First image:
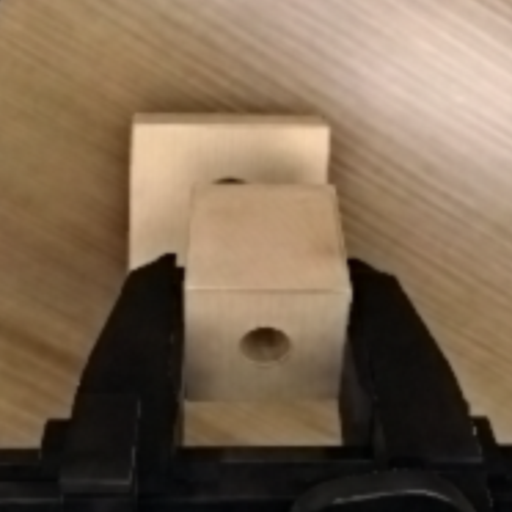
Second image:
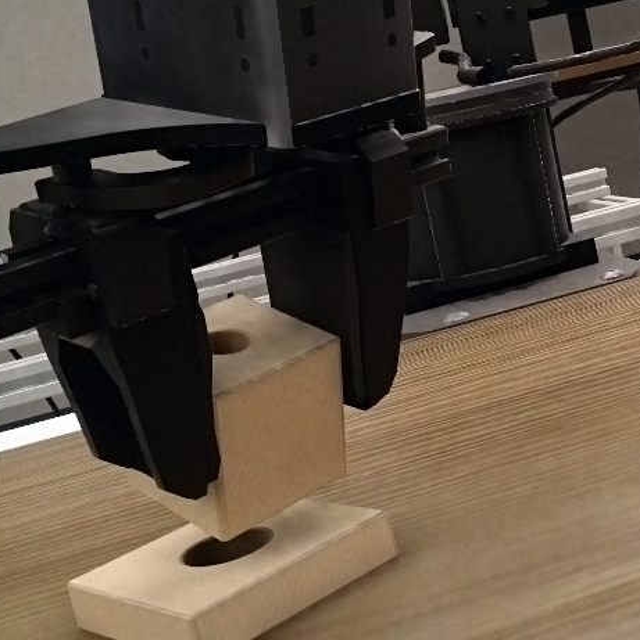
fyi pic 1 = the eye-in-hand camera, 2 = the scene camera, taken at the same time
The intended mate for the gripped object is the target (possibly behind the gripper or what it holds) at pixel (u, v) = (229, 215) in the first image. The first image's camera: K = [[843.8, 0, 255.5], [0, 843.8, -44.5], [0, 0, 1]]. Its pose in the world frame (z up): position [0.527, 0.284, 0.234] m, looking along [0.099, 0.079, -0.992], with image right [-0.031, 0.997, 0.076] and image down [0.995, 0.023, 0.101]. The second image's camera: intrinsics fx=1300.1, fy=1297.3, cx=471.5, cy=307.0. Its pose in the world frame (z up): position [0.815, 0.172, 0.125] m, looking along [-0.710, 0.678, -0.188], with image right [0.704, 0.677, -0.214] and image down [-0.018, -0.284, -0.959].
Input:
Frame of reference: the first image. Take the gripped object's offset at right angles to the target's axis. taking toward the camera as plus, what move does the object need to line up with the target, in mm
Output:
+0.9 mm

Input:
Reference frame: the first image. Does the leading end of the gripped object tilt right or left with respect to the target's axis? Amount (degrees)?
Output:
Right, 5°

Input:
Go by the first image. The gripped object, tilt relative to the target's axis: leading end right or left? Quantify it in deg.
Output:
Right, 5°

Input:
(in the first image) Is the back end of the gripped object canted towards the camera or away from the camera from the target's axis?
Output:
Away

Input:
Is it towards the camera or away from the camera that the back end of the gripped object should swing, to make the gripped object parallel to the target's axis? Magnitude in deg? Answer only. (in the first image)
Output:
Towards, 18°

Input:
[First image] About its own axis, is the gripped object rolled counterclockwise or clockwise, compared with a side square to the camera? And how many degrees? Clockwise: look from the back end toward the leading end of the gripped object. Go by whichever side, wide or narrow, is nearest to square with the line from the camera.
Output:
Clockwise, 4°
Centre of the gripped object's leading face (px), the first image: [260, 235]
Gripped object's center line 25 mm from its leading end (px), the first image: [264, 328]
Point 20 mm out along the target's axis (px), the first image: [233, 254]
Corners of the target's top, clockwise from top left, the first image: [129, 123], [331, 125], [324, 304], [126, 306]
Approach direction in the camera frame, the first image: [-0.08, -0.10, 0.99]
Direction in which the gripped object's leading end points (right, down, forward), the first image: [-0.02, -0.42, 0.91]
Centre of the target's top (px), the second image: [226, 546]
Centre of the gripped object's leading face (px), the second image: [238, 478]
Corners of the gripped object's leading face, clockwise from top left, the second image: [125, 483], [250, 421], [350, 472], [224, 544]
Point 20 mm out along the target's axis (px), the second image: [199, 447]
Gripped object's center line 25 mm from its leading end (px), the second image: [227, 363]
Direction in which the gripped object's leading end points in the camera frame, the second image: [0.00, 0.90, 0.43]
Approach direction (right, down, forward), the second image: [0.21, 0.96, 0.19]
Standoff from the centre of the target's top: 11.2 mm
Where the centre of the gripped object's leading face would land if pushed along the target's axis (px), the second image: [253, 532]
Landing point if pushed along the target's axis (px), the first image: [256, 215]
